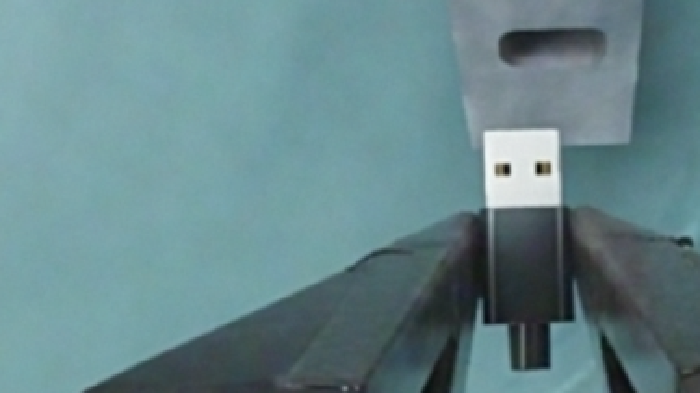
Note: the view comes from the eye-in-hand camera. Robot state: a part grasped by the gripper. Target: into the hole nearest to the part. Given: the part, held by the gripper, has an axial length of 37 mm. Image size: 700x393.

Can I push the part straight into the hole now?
Not yet. Swing the part's rear end 19° toward the camera, pivoting on its leading end. Shift the part 5.6 mm right and 2.9 mm toward the camera. Then slide it straight in.

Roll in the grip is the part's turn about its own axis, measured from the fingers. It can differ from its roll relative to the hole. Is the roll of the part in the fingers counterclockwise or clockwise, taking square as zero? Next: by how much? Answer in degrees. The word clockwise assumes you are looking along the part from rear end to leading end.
Clockwise, 1°

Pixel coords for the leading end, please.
[521, 133]

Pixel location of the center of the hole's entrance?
[553, 48]

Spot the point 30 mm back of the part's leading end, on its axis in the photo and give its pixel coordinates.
[528, 325]

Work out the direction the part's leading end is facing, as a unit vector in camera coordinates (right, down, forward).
[-0.04, -1.00, 0.07]

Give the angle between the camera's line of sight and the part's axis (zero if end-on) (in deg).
78°

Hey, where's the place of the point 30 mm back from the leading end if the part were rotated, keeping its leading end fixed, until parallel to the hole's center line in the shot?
[528, 311]

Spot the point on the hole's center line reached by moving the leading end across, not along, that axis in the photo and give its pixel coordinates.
[557, 122]

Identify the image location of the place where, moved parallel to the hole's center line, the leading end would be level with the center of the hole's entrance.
[518, 59]
